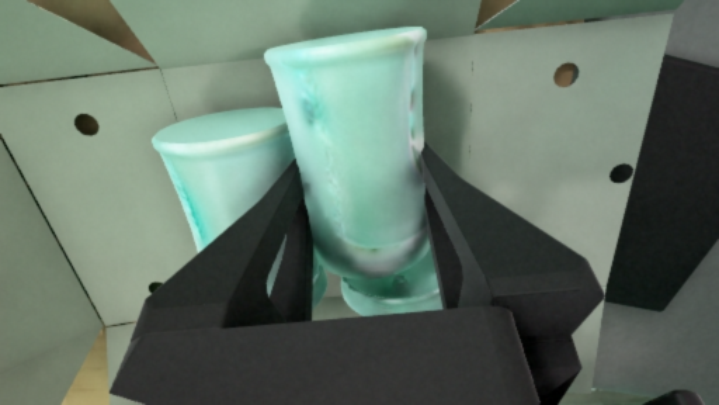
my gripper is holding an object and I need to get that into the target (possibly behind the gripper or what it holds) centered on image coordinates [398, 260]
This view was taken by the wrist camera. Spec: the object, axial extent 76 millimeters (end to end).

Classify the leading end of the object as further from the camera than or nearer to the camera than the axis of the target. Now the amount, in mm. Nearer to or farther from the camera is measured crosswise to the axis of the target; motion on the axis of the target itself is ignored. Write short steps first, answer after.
Leading end at (372, 241), target at (398, 260)
Gap along the axis ≈ 12.9 mm
Pushed straight in, it lands at (375, 267)
Its miss has a component of 5.2 px nearer to the camera
Scale that way ≈ 1.4 px/mm
Offset = 5.2 / 1.4 = 3.7 mm
Final answer: Nearer, 3.7 mm
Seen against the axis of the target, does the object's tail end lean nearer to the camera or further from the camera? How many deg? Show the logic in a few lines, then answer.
If it were straight, the object would be seen about 58° from end-on
It's seen about 57° from end-on
Its tail end leans 58 - 57 = 1° nearer to the camera, so its leading end points further from the camera
Final answer: Nearer, 1 degree
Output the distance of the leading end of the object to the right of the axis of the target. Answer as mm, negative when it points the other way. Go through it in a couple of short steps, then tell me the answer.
Leading end at (372, 241), target at (398, 260)
Gap along the axis ≈ 12.9 mm
Pushed straight in, it lands at (375, 267)
Its miss has a component of 23.2 px to the left
Scale that way ≈ 2.35 px/mm
Offset = 23.2 / 2.35 = 9.9 mm
Final answer: -9.9
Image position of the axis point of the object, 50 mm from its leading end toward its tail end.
(355, 121)
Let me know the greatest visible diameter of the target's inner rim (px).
113 px
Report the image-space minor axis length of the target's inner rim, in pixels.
66 px
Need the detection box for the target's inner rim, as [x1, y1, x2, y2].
[342, 231, 455, 297]
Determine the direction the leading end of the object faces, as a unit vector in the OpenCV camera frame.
[0.13, 0.88, 0.46]
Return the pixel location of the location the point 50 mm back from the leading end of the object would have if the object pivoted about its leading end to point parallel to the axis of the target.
(358, 119)
